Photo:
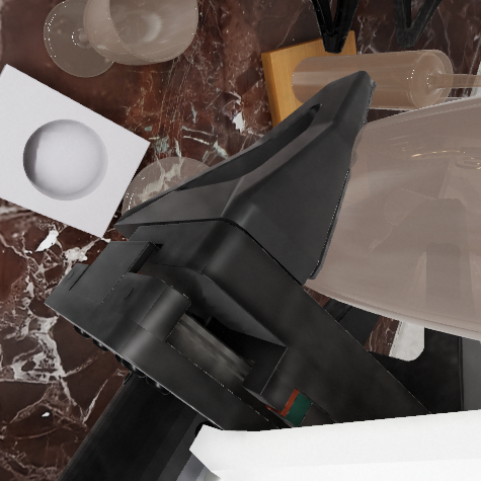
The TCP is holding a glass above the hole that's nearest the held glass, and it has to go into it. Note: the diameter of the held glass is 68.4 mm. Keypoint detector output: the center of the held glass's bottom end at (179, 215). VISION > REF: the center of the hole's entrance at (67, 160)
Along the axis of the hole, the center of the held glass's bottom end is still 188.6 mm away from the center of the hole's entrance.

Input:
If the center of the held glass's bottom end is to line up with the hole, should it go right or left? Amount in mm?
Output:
Left, 34 mm

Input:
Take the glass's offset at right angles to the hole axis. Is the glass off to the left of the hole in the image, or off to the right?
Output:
It's off to the right.

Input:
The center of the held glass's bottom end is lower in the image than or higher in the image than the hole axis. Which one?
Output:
Lower

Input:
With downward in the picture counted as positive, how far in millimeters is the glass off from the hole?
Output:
+6 mm

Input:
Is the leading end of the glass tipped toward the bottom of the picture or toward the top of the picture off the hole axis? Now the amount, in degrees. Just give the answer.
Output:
Down, 14°

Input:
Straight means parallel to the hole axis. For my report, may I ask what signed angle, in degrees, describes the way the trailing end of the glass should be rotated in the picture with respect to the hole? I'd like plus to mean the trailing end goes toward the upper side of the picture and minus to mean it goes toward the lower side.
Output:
-14°

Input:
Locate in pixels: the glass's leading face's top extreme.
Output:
(172, 156)

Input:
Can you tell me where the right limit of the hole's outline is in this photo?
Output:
(107, 157)

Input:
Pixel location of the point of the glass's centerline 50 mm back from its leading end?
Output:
(216, 215)

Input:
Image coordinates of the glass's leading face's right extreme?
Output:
(231, 208)

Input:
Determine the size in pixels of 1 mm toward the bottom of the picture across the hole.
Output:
1.1

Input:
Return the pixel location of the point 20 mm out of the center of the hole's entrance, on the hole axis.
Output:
(70, 164)

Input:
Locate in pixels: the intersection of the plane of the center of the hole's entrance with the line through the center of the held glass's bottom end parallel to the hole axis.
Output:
(105, 164)

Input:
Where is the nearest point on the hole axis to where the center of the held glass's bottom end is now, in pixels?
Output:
(121, 212)

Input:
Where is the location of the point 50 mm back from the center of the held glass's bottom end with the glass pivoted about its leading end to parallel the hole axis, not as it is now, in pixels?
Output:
(216, 240)
